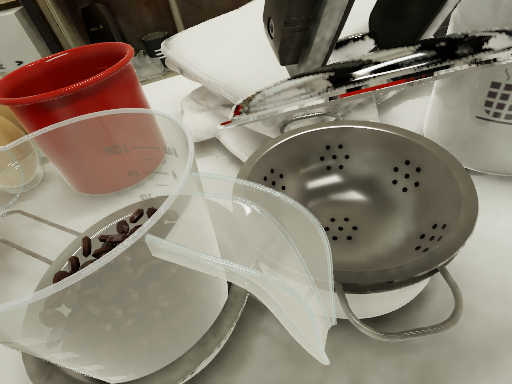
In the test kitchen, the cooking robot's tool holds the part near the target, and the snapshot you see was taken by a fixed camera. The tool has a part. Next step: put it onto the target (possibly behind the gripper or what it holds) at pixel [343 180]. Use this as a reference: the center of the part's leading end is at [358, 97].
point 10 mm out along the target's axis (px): [344, 162]
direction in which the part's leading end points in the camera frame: [0.22, 0.95, 0.21]
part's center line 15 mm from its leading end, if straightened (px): [361, 51]
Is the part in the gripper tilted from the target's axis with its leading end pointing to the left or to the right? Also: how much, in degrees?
right, 12 deg
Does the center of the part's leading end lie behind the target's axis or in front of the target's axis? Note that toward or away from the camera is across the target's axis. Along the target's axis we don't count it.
in front
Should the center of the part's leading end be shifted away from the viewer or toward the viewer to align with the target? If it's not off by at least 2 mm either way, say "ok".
away
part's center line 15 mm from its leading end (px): [351, 50]
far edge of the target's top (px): [348, 119]
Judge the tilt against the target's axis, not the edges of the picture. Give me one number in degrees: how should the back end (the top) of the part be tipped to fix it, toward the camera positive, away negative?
+28°
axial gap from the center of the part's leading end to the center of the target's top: 41 mm
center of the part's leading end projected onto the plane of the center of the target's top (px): [351, 185]
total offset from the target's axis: 5 mm
